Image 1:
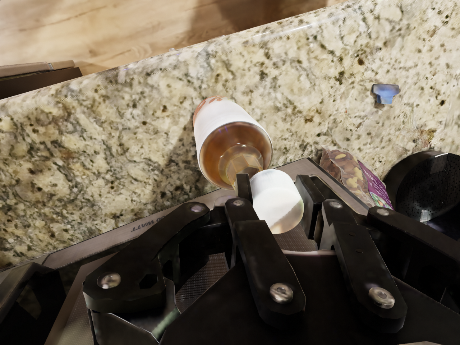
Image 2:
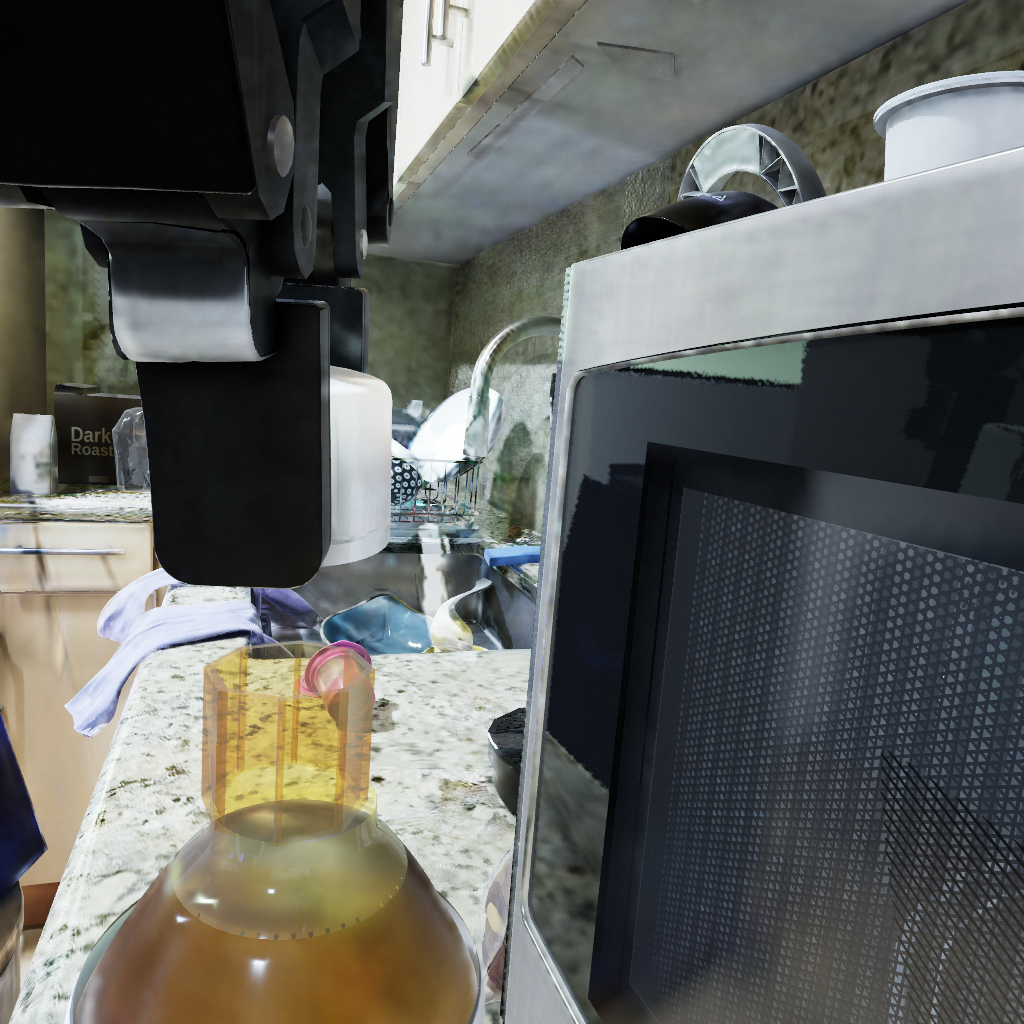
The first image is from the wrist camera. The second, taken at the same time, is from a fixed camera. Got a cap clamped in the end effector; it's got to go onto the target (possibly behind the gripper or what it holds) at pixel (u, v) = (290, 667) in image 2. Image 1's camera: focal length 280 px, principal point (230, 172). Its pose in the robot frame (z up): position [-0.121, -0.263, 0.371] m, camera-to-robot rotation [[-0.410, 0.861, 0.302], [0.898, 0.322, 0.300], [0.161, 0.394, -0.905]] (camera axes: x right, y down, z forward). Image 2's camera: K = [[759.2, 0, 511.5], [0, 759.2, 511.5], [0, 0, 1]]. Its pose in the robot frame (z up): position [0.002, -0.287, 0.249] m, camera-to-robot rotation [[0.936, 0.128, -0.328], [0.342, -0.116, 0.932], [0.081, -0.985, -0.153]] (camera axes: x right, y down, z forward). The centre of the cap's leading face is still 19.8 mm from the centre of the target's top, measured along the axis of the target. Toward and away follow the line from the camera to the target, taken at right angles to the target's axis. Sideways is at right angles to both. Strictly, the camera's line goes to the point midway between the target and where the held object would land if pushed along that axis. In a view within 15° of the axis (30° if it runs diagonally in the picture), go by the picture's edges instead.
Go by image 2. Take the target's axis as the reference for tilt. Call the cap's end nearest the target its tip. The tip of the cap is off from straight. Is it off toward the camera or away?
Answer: away
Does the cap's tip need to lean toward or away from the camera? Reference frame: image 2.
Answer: It needs to lean toward the camera.
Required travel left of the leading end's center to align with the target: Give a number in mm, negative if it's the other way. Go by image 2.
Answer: -0.4
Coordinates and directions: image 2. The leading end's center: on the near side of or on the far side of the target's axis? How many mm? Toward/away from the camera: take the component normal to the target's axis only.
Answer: 8.2 mm to the far side
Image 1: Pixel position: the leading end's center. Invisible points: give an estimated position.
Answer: (270, 191)
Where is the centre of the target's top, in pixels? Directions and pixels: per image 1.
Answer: (249, 181)
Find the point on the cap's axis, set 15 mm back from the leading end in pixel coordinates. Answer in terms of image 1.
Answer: (273, 204)
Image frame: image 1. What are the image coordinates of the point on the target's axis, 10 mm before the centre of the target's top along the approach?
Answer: (253, 188)
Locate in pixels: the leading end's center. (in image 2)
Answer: (292, 530)
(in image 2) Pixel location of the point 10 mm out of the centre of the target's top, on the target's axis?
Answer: (293, 604)
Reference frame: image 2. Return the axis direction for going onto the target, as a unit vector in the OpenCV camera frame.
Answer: [-0.08, 0.98, 0.15]
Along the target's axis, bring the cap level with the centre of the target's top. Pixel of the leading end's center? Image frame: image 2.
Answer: (288, 649)
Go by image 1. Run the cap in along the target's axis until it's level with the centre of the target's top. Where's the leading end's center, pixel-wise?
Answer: (261, 178)
